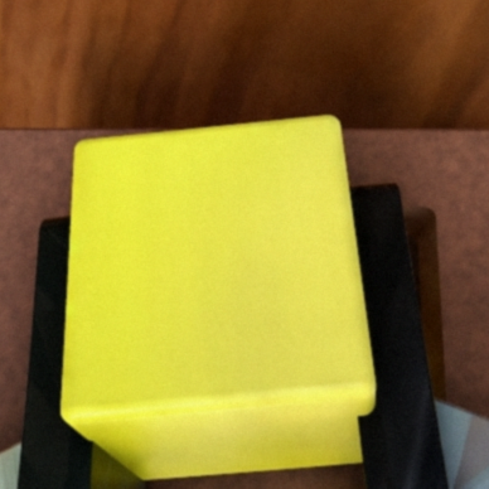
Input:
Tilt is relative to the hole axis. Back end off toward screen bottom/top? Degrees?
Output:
Toward screen top, 13°

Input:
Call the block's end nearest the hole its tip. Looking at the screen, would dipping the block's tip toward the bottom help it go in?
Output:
No

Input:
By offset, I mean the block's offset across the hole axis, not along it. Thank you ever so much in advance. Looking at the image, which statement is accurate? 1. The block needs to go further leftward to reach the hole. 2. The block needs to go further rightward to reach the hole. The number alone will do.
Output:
2

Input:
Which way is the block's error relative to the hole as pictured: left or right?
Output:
Left

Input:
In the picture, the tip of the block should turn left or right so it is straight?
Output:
left

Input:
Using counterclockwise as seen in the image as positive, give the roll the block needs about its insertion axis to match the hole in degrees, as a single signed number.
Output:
-5

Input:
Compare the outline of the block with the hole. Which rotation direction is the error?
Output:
Counterclockwise

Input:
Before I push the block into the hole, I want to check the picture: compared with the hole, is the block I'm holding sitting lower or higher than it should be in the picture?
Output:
lower

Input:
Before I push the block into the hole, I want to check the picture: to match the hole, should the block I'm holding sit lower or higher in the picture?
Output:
higher
